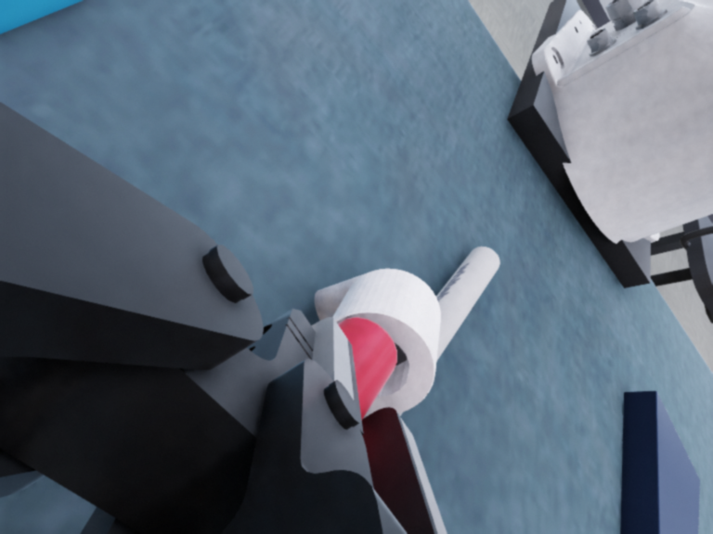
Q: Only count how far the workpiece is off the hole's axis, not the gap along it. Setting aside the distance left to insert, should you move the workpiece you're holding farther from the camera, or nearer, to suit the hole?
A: Farther

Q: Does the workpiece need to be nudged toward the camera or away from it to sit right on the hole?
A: Away from it

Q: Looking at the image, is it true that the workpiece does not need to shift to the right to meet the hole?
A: No

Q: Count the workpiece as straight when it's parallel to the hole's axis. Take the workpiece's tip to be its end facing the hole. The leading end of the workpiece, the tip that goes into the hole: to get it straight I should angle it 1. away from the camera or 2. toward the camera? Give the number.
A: 1

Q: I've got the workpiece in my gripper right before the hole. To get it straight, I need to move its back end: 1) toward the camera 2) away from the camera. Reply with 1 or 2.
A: 1

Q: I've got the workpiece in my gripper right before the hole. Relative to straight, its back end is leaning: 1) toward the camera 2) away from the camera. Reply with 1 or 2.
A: 2

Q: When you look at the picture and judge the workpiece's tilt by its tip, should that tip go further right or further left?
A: The tip should go further left.

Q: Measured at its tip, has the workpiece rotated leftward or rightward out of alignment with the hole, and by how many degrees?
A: Rightward, 11.6°
